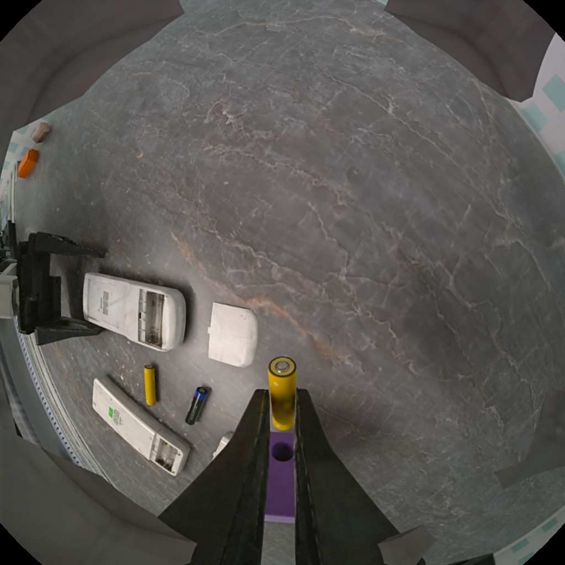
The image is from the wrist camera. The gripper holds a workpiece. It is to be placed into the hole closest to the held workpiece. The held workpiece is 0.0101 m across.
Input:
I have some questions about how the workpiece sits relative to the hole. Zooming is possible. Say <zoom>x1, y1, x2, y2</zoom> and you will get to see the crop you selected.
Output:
<zoom>190, 340, 340, 490</zoom>
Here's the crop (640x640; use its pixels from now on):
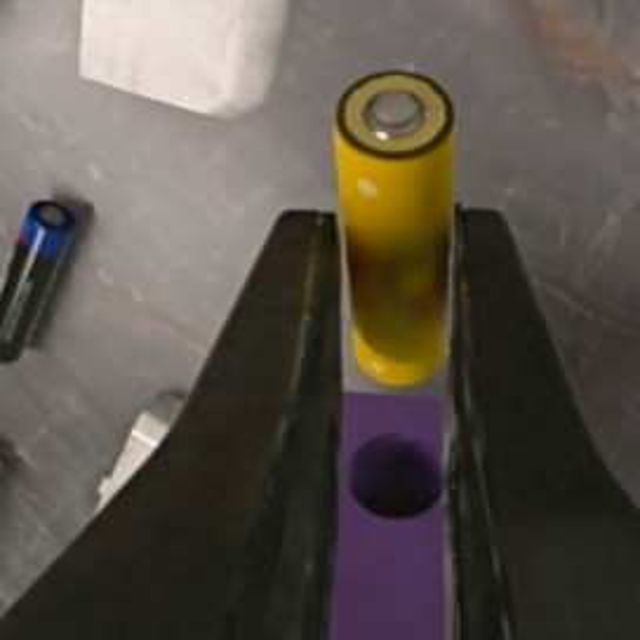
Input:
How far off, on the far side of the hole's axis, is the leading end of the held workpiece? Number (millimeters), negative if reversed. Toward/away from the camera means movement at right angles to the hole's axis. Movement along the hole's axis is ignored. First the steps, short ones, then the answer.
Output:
Leading end at [400, 351], hole at [397, 474]
Gap along the axis ≈ 50.0 mm
Pushed straight in, it lands at [396, 505]
Its miss has a component of 30.4 px to the near side
Scale that way ≈ 5.85 px/mm
Offset = 30.4 / 5.85 = 5.2 mm
Final answer: -5.2
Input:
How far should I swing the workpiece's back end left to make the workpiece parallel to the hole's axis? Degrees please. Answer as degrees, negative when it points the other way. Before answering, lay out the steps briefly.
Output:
Leading end at [400, 351]
30 mm back along its center line: [396, 200]
If it were straight, that would be at [404, 195]
The difference has a component of 7.2 px left
At about 11.04 px/mm, that's 7.2 / 11.04 = 0.7 mm
Its back end leans asin(0.7 / 30) = 1° that way, so its leading end points right
Final answer: -1
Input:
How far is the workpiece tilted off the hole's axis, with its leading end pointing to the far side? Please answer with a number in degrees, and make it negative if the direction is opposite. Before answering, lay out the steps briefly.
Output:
If it were straight, the workpiece would be seen about 29° from end-on
It's seen about 28° from end-on
Its back end leans 29 - 28 = 1° to the near side, so its leading end points to the far side
Final answer: +1
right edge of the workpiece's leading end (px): [446, 351]
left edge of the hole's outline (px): [346, 473]
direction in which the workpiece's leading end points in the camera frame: [0.01, 0.86, 0.51]
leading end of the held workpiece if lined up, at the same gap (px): [400, 313]
